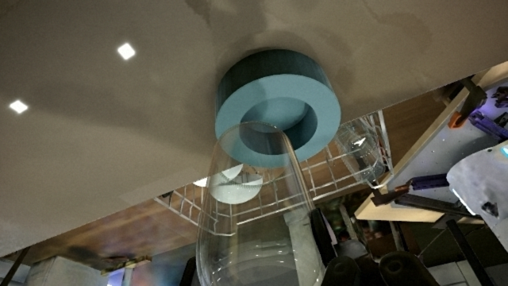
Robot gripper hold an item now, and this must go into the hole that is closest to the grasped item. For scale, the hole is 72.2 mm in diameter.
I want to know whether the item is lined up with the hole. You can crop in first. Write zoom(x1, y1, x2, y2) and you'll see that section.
zoom(140, 16, 410, 286)
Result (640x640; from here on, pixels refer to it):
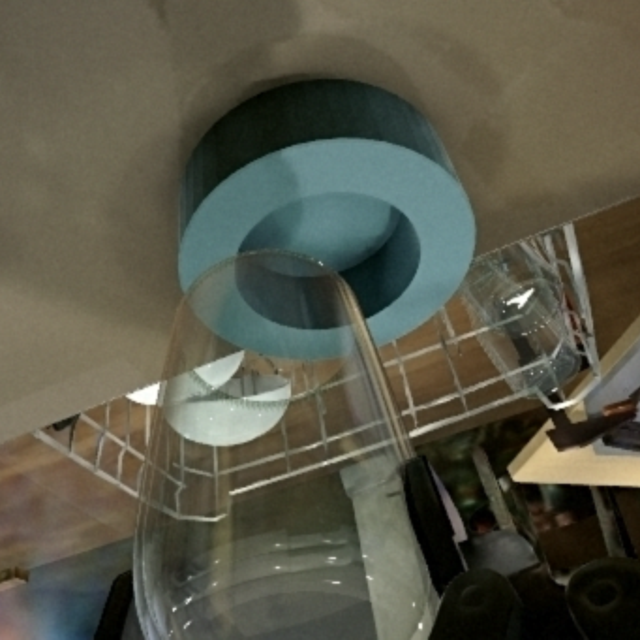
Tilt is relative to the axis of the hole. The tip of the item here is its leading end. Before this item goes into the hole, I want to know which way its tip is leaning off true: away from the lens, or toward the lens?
Away from the lens
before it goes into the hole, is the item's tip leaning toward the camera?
no
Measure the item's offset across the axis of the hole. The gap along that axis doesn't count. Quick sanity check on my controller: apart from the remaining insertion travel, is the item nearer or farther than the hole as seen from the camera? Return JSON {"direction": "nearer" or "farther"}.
{"direction": "nearer"}
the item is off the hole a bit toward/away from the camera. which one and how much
toward, 4.7 mm
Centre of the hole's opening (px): (327, 267)
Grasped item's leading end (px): (268, 331)
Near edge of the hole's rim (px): (319, 193)
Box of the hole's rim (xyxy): [234, 191, 420, 329]
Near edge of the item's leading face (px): (252, 249)
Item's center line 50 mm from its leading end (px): (276, 430)
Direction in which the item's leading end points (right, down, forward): [-0.05, -0.53, 0.85]
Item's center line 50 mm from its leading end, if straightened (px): (282, 458)
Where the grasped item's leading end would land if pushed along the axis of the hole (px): (261, 269)
